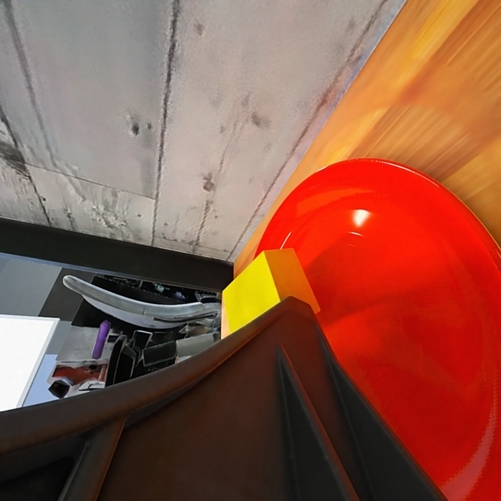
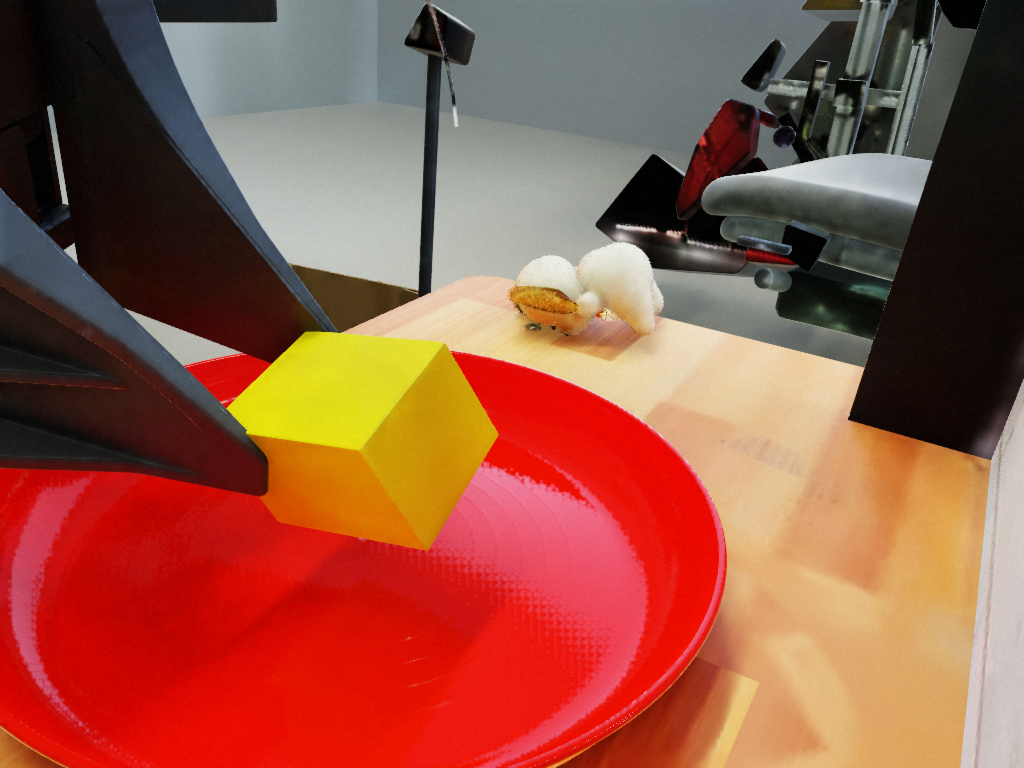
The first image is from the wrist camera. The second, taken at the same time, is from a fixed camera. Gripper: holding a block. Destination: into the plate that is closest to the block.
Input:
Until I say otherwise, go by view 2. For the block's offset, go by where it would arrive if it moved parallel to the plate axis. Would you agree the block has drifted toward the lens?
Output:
Yes
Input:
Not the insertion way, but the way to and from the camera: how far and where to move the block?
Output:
12.0 mm farther from the camera
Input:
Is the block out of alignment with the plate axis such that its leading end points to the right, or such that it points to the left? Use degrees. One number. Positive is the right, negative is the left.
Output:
14
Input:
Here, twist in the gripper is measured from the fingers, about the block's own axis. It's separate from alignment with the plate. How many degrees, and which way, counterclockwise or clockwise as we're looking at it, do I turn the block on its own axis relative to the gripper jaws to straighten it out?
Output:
6 degrees counterclockwise
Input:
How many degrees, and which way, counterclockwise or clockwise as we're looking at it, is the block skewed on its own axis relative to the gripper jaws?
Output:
6 degrees clockwise
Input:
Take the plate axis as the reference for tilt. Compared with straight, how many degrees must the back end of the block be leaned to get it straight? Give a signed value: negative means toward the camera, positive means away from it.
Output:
+7°
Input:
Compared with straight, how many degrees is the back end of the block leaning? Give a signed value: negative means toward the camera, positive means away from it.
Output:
-7°
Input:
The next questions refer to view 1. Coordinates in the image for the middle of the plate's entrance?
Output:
(296, 322)
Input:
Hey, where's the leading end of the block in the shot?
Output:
(281, 295)
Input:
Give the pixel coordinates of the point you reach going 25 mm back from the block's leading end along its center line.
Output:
(246, 290)
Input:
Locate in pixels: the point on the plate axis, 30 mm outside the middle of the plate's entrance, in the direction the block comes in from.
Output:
(248, 318)
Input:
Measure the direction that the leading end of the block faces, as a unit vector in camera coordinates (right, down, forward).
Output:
[0.79, 0.21, 0.57]
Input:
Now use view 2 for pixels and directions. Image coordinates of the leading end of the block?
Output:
(391, 476)
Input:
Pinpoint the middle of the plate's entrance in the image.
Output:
(359, 487)
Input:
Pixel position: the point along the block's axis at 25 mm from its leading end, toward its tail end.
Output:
(366, 391)
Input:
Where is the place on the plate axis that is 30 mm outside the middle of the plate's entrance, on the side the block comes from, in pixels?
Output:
(359, 380)
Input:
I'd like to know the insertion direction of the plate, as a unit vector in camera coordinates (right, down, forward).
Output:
[-0.07, 0.90, 0.43]
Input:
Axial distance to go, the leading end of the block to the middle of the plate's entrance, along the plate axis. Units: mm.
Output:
10.5 mm
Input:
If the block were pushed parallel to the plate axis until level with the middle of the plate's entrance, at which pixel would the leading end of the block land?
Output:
(391, 514)
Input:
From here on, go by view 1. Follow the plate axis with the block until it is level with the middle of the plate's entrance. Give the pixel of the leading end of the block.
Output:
(297, 297)
